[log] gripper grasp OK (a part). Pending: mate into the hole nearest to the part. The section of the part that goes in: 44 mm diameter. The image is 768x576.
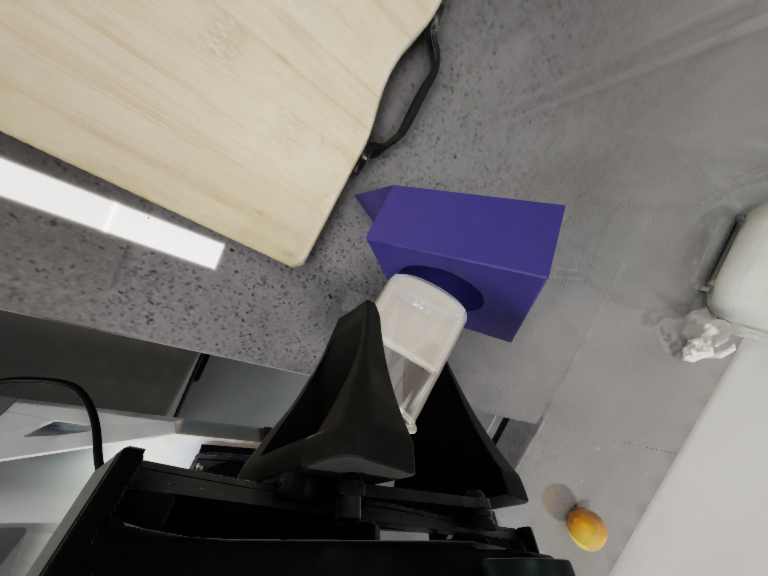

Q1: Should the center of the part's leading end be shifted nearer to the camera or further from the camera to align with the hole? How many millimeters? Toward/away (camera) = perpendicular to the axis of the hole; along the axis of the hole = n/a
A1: nearer, 0.7 mm
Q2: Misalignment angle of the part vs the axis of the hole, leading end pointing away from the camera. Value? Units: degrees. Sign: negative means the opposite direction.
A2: -7
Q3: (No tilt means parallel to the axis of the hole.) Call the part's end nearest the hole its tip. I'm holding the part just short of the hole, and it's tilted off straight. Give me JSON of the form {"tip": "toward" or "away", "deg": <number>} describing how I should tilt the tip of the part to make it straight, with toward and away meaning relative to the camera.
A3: {"tip": "away", "deg": 7}
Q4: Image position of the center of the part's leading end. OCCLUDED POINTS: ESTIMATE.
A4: [430, 293]
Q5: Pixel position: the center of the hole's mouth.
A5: [438, 290]
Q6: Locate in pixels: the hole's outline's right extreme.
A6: [482, 306]
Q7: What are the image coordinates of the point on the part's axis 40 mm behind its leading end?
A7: [391, 363]
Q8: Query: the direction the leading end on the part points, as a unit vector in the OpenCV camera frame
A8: [0.50, -0.84, 0.19]
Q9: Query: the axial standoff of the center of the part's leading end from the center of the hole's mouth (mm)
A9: 2.8 mm
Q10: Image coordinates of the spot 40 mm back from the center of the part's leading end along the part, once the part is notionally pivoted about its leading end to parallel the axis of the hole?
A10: [401, 367]
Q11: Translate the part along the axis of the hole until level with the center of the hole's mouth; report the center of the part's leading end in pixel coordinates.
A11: [432, 288]
